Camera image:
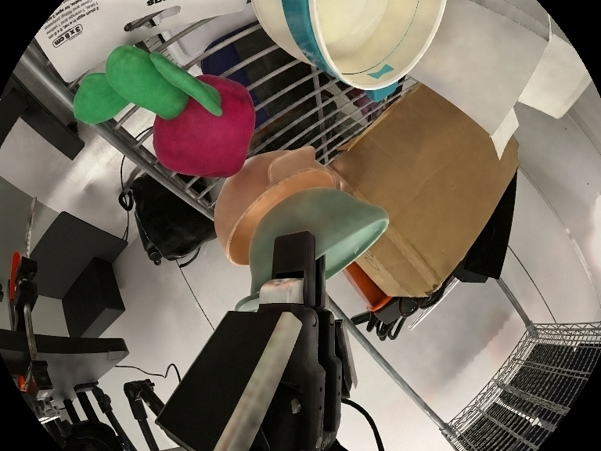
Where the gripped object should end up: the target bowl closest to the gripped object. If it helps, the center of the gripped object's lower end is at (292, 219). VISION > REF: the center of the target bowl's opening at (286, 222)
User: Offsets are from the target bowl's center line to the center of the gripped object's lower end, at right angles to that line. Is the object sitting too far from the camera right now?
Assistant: No
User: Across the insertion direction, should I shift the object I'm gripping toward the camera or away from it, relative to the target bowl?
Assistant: I should shift it away from the camera.
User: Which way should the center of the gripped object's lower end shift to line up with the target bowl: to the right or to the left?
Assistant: left
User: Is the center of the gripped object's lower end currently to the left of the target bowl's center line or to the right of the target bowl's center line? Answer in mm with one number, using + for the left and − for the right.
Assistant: -5.9
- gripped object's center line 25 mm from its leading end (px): (309, 243)
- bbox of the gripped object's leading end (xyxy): [250, 185, 330, 248]
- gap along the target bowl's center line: 6.7 mm
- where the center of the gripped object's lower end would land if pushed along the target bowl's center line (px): (288, 214)
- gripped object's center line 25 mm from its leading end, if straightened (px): (311, 241)
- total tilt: 5.6°
